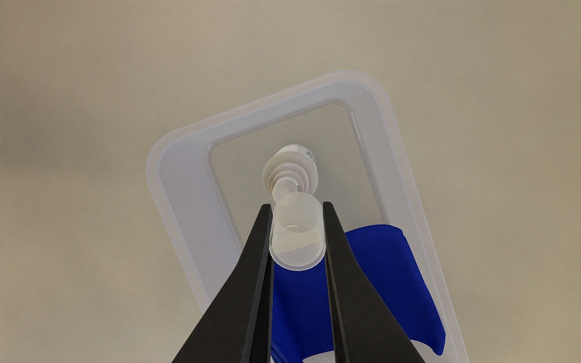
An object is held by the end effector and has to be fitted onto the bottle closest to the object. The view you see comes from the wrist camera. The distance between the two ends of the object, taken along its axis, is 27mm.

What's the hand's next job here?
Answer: Swing the object's back end 14 degrees toward the top of the picture, pivoting on its leading end. Shift the object 7.3 mm to the left and 3.6 mm toward the top of the picture. Then guide it straight on.

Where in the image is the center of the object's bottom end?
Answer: (298, 213)

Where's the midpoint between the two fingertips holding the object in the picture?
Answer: (297, 209)

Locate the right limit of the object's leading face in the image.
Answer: (322, 213)

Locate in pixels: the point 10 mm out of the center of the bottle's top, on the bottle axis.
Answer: (283, 198)

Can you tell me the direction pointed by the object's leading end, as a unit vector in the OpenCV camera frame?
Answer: [0.03, -0.40, 0.92]

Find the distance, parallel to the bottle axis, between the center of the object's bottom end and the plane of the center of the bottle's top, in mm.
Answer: Hard to tell when looking along the axis: roughly 14 to 33 mm. A side view would help.

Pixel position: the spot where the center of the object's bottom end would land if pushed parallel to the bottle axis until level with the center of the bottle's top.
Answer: (299, 200)

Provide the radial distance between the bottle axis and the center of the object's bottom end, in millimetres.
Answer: 8.1
